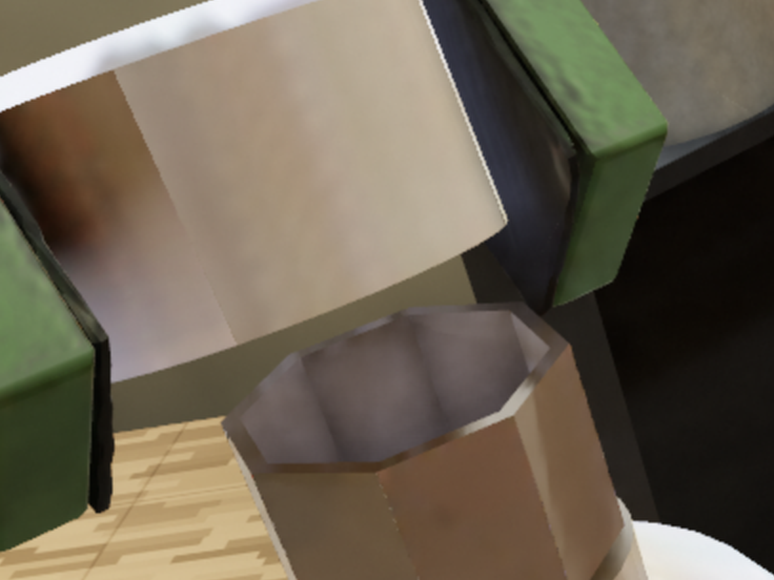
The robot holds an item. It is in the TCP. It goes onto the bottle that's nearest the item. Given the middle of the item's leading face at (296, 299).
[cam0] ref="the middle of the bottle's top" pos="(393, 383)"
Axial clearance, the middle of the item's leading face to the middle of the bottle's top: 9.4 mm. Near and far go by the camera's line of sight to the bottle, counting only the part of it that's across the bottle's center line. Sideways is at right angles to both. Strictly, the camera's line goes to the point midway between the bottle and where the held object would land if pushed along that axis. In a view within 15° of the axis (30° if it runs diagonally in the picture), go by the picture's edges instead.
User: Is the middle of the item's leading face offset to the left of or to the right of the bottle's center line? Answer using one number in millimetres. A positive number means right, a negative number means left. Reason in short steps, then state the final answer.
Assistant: Bottom at (296, 299), bottle at (393, 383)
Gap along the axis ≈ 9.4 mm
Pushed straight on, it lands at (339, 409)
Its miss has a component of 60.2 px left
Scale that way ≈ 13.32 px/mm
Offset = 60.2 / 13.32 = 4.5 mm
Answer: -4.5
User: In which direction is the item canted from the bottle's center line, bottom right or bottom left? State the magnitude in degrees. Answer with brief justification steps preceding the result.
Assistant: Bottom at (296, 299)
20 mm back along its center line: (179, 31)
If it were straight, that would be at (192, 34)
The difference has a component of 12.8 px left
At about 14.98 px/mm, that's 12.8 / 14.98 = 0.9 mm
Its top leans asin(0.9 / 20) = 3° that way, so its bottom points right
Answer: Right, 3°
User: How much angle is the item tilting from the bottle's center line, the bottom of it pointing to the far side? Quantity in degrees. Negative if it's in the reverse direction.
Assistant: -16
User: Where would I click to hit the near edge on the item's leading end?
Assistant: (298, 324)
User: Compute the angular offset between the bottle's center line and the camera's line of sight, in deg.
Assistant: 66°
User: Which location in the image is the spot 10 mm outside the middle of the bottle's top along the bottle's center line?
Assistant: (350, 266)
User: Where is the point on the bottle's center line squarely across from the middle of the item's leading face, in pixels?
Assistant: (353, 273)
